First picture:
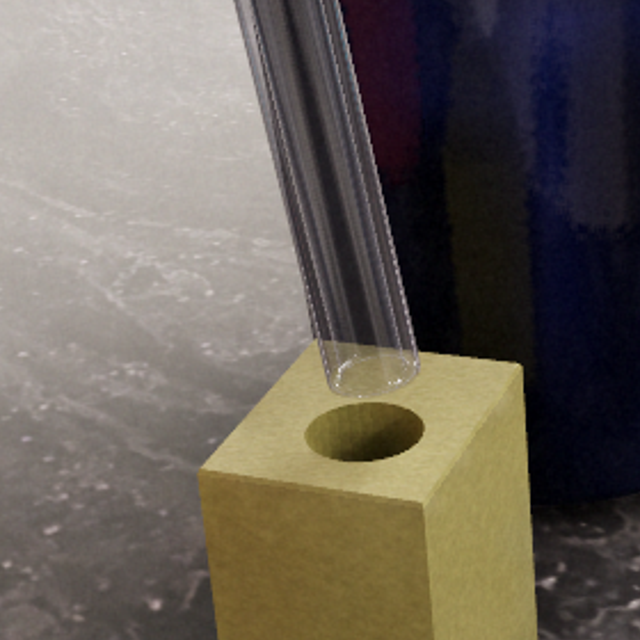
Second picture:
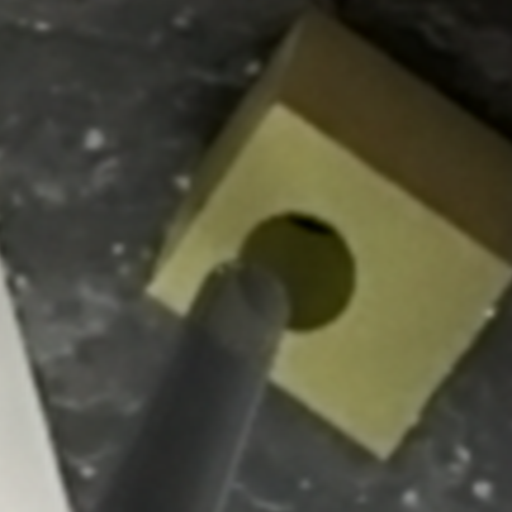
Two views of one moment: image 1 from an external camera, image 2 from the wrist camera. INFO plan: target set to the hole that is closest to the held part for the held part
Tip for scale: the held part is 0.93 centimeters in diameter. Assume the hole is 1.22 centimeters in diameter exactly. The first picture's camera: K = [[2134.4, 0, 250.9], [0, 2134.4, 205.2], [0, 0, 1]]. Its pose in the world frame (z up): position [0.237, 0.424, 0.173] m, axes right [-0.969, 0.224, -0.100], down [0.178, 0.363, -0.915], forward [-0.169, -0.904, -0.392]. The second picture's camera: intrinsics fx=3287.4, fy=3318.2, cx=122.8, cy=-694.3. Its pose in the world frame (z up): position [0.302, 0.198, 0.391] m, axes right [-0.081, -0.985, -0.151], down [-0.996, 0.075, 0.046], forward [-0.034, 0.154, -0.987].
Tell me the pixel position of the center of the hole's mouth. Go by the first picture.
(364, 431)
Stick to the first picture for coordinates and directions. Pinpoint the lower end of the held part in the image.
(374, 374)
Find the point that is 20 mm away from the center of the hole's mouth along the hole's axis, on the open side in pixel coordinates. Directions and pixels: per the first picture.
(348, 252)
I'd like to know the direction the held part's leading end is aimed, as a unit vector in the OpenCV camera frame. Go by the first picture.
[0.23, 0.90, 0.38]
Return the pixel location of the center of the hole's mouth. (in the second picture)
(296, 272)
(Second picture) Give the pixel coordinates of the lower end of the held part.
(241, 307)
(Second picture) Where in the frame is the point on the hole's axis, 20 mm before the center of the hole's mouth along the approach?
(275, 343)
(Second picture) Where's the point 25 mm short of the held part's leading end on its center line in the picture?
(217, 368)
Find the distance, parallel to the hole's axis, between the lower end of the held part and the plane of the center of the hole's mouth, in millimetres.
9 mm
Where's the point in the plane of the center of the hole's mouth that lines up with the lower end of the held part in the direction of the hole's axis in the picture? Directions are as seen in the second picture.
(251, 278)
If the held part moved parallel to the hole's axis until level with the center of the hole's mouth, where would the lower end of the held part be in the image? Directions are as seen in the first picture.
(381, 451)
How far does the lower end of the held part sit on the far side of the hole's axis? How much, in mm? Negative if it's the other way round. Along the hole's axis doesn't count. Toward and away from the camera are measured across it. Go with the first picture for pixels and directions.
-4
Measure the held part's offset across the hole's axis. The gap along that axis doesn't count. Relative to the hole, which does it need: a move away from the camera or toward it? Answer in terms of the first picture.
away
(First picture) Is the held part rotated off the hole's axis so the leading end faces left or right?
right
